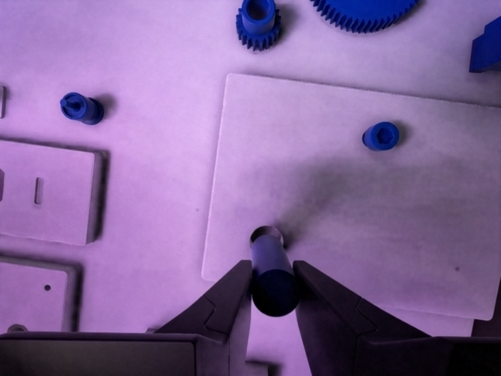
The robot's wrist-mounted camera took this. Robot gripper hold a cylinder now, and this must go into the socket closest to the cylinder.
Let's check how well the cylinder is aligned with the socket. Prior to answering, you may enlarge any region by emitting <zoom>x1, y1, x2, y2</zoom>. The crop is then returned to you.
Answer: <zoom>200, 180, 320, 300</zoom>
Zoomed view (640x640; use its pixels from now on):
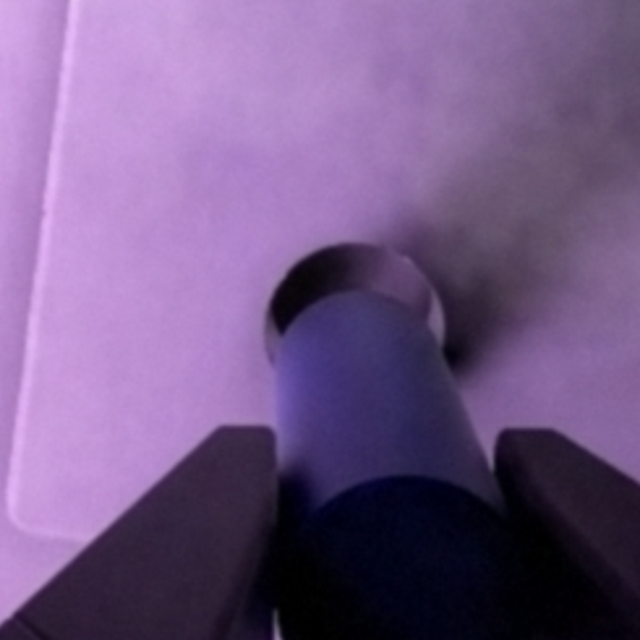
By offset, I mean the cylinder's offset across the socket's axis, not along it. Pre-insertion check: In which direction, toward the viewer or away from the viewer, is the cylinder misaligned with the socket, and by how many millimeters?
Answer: Away from the viewer, 3.0 mm
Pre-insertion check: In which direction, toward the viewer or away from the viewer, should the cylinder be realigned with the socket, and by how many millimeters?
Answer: Toward the viewer, 3.0 mm
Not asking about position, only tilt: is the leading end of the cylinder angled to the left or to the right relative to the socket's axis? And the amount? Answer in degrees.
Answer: 1 degree left
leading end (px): [358, 373]
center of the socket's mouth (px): [354, 330]
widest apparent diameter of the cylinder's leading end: 171 px
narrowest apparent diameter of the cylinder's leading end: 167 px
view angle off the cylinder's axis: 16 degrees
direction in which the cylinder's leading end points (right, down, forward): [0.00, -0.06, 1.00]
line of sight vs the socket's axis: 15 degrees
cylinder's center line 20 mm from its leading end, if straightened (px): [367, 444]
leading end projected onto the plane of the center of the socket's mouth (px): [357, 362]
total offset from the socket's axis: 3.0 mm
